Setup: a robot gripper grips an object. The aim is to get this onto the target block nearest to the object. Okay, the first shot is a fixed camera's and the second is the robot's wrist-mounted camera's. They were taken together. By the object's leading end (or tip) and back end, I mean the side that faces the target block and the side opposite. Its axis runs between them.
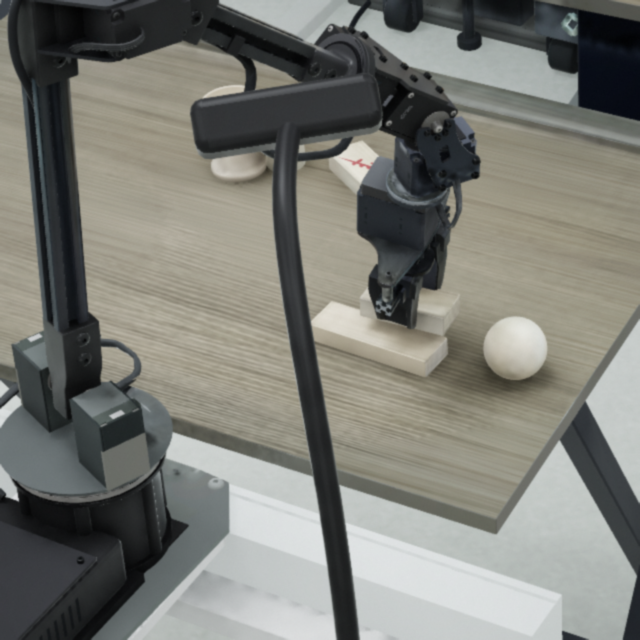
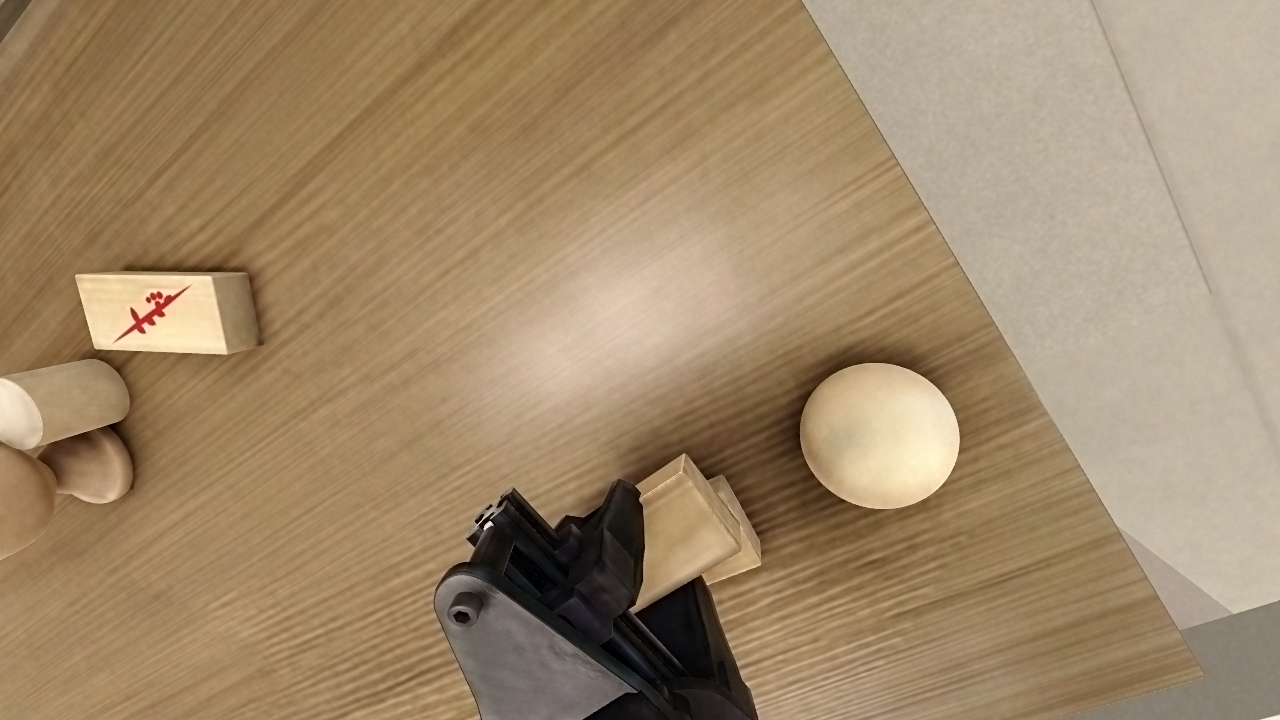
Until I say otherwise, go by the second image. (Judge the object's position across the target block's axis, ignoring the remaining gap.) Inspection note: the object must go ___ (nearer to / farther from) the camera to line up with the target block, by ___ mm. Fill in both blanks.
Farther from, 22.8 mm
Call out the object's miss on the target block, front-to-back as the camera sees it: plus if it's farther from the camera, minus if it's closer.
-22.8 mm
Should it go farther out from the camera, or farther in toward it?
Farther out from the camera, 22.8 mm.
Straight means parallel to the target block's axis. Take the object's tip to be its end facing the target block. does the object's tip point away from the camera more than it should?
yes
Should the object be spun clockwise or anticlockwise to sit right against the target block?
clockwise
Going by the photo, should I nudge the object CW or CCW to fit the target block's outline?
Nudge it 8° CW.
